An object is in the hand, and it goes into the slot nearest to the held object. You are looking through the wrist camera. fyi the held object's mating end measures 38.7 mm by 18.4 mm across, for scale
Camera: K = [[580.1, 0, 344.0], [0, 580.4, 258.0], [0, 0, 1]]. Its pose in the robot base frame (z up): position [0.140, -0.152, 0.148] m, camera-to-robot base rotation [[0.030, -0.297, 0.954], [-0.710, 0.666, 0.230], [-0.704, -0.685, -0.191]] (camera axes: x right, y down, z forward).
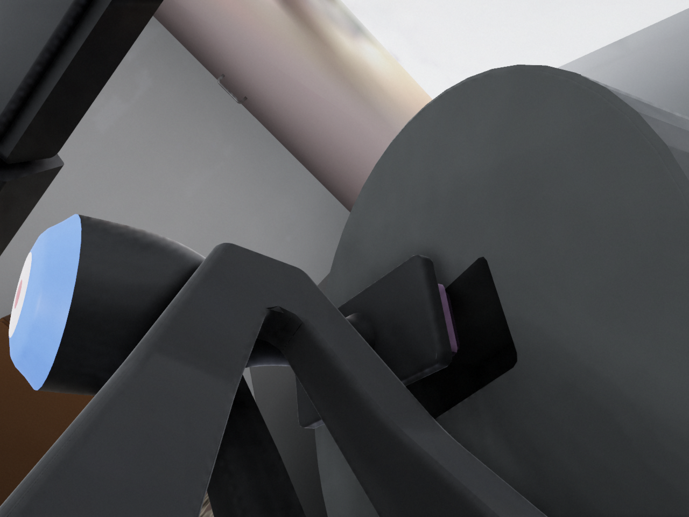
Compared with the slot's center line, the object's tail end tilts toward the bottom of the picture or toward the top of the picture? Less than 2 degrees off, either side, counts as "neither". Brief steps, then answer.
Leading end at (390,353)
50 mm back along its center line: (105,307)
If it were straight, that would be at (93,326)
The difference has a component of 18.7 px toward the top of the picture
At about 7.27 px/mm, that's 18.7 / 7.27 = 2.6 mm
Its tail end leans asin(2.6 / 50) = 3° that way, so its leading end points toward the bottom of the picture
Answer: up
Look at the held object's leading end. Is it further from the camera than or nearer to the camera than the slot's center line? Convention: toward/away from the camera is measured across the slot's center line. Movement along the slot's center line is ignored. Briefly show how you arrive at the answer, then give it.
Leading end at (390,353), slot at (430,360)
Gap along the axis ≈ 4.3 mm
Pushed straight in, it lands at (410,355)
Its miss has a component of 20.4 px further from the camera
Scale that way ≈ 3.13 px/mm
Offset = 20.4 / 3.13 = 6.5 mm
Answer: further
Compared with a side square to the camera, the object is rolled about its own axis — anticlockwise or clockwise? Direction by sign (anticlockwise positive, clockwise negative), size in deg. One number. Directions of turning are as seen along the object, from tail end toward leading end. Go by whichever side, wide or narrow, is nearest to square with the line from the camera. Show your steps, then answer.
Across its leading end, its midline runs from (385,322) to (395,387)
Square to the camera, that would run from (395,319) to (385,388)
So it's rolled about 26° anticlockwise
Answer: 26
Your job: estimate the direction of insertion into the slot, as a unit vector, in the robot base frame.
[0.39, -0.44, -0.81]
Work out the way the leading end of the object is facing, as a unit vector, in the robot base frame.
[0.49, -0.31, -0.82]
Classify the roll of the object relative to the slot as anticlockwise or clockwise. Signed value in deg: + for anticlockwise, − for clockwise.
-5
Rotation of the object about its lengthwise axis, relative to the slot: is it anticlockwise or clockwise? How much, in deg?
5 degrees clockwise
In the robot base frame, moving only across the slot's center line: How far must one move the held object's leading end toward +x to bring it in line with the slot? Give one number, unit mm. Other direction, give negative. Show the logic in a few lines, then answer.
Move toward the bottom of the picture ≈ 0.6 mm, along [-0.44, 0.68, -0.58]
Move further from the camera ≈ -6.5 mm, along [0.81, 0.59, 0.07]
x: 0.6 × -0.44 + -6.5 × 0.81 = -5.5 mm
Answer: -5.5
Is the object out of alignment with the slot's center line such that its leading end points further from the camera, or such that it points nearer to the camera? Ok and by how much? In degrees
9 degrees further
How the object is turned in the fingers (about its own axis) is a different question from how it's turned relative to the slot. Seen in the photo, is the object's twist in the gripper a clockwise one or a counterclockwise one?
It's a clockwise twist.
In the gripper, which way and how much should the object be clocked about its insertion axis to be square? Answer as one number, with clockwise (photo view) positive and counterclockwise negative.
-20°
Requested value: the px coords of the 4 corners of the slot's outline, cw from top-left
(370,358), (484,252), (520,362), (385,451)
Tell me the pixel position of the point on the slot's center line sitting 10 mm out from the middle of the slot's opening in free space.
(381,356)
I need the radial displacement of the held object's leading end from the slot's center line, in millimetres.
6.5
